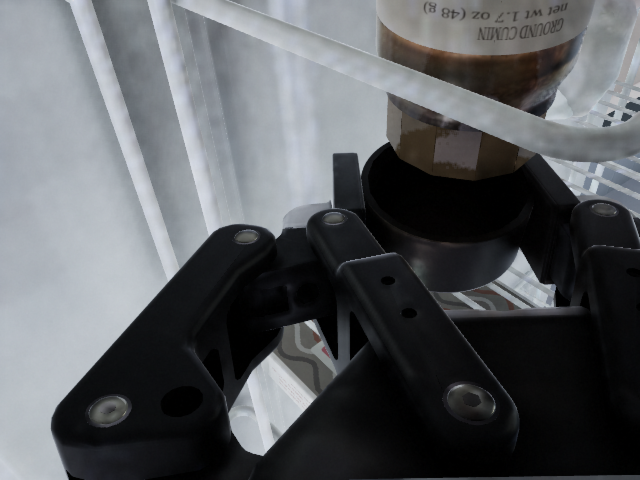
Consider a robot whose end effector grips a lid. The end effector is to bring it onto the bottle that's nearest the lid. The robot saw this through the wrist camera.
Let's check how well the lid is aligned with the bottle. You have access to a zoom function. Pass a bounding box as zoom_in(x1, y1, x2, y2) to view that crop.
zoom_in(260, 0, 570, 310)
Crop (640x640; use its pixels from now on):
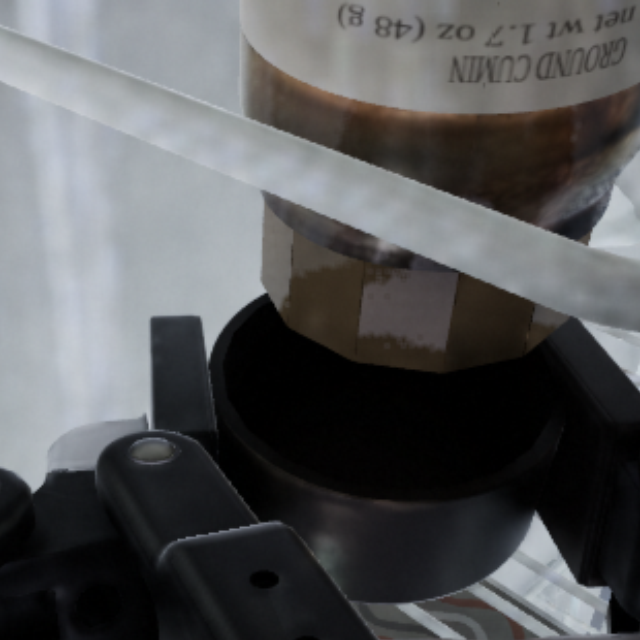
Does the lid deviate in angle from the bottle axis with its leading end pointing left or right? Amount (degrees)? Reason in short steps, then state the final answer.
Leading end at (385, 373)
10 mm back along its center line: (374, 432)
If it were straight, that would be at (377, 434)
The difference has a component of 2.8 px left
At about 7.85 px/mm, that's 2.8 / 7.85 = 0.4 mm
Its rear end leans asin(0.4 / 10) = 2° that way, so its leading end points right
Final answer: right, 2 degrees
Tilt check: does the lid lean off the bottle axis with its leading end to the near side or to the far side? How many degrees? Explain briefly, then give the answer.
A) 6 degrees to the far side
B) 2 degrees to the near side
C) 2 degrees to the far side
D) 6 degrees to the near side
Leading end at (385, 373)
10 mm back along its center line: (374, 432)
If it were straight, that would be at (377, 434)
The difference has a component of 1.4 px to the far side
At about 5.03 px/mm, that's 1.4 / 5.03 = 0.3 mm
Its rear end leans asin(0.3 / 10) = 2° that way, so its leading end points to the near side
Final answer: B
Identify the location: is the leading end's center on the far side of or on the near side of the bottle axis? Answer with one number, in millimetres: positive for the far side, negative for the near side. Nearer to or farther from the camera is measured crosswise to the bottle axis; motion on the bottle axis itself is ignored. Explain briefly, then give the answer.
Leading end at (385, 373), bottle at (415, 278)
Gap along the axis ≈ 6.5 mm
Pushed straight on, it lands at (390, 331)
Its miss has a component of 55.1 px to the near side
Scale that way ≈ 4.68 px/mm
Offset = 55.1 / 4.68 = 11.8 mm
Final answer: -11.8
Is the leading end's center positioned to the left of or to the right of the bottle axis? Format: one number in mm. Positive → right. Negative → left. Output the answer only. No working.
-2.1
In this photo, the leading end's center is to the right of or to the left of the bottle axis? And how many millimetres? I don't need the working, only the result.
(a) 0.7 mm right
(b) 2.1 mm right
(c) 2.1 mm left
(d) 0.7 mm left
c
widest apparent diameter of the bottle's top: 308 px
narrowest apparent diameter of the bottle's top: 169 px
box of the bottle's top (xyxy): [264, 200, 571, 371]
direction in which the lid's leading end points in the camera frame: [-0.02, -0.69, -0.72]
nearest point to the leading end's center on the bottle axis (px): (409, 320)
